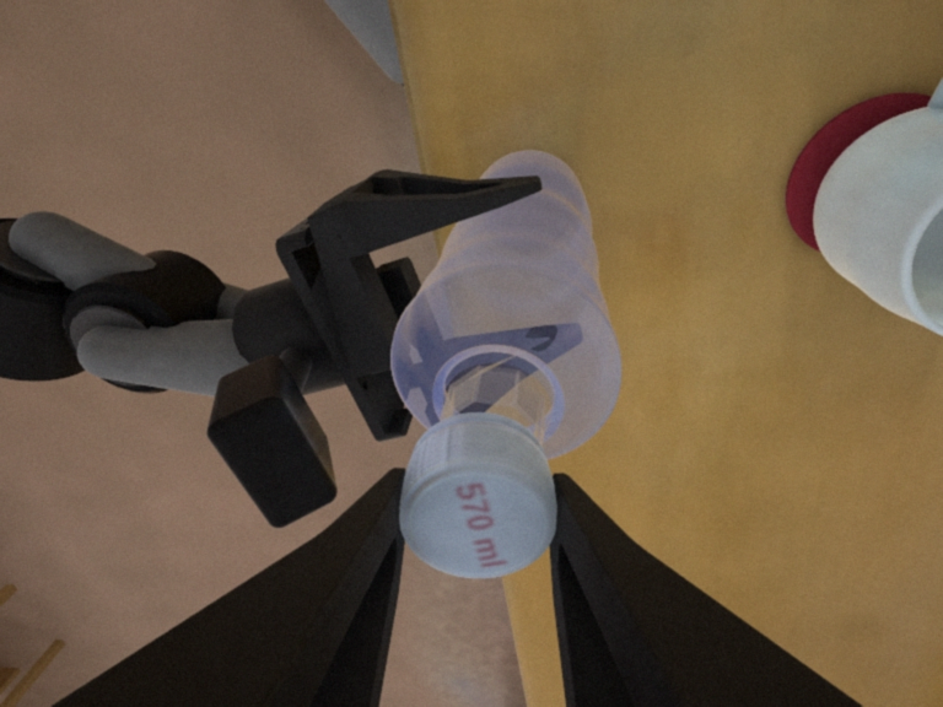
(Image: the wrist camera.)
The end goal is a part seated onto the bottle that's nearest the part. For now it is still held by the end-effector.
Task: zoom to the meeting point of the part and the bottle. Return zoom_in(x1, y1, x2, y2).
zoom_in(390, 380, 580, 570)
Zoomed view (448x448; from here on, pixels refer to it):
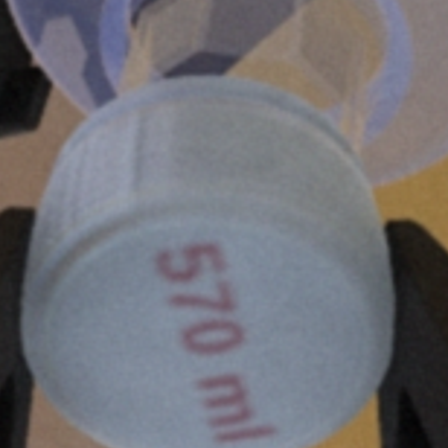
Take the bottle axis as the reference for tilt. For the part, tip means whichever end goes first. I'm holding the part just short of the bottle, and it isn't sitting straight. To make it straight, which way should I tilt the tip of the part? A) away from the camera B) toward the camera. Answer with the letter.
B
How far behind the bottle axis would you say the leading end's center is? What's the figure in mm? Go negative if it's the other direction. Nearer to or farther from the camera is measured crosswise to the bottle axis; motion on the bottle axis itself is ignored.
0
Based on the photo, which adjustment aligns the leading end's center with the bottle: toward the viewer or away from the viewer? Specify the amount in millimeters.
0 mm
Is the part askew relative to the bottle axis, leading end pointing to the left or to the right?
left
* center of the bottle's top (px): [236, 145]
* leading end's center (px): [208, 206]
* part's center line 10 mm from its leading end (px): [207, 277]
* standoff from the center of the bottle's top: 10 mm
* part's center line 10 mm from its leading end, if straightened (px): [195, 281]
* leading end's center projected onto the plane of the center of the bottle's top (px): [219, 145]
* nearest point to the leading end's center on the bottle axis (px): [226, 207]
